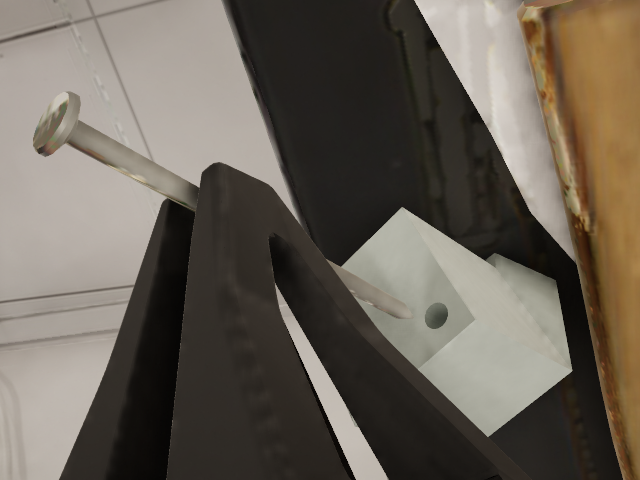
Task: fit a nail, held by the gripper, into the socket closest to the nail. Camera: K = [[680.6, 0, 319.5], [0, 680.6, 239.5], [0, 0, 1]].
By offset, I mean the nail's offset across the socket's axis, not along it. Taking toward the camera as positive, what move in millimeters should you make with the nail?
3 mm
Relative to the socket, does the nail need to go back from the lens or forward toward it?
Forward toward the lens, 3 mm.
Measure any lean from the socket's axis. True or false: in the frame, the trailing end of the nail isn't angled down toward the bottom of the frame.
True
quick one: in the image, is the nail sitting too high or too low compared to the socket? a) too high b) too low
b
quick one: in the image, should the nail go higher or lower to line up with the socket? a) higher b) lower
a
